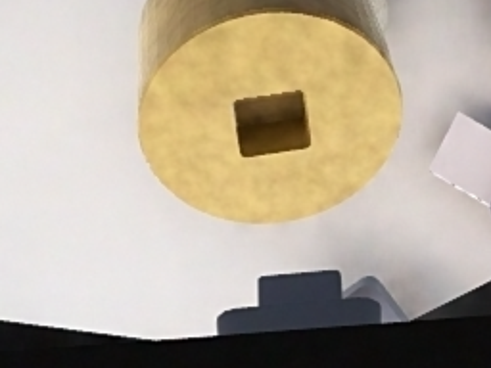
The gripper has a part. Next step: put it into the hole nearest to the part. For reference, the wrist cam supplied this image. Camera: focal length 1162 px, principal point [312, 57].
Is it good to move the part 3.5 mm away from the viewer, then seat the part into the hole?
Not yet. Swing the part's tail end 5° to the right and 9° toward the viewer, pivoting on its leading end. Then make that move, and push it straight in.

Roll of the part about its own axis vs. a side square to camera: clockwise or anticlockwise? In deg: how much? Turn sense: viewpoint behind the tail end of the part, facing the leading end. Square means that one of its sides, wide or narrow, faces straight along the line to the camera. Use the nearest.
Anticlockwise, 3°
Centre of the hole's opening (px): [272, 124]
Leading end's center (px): [301, 297]
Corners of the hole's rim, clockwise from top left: [230, 100], [305, 89], [312, 147], [240, 158]
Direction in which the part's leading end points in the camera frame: [-0.05, -0.68, 0.73]
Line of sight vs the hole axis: 37°
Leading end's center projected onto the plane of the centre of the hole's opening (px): [270, 103]
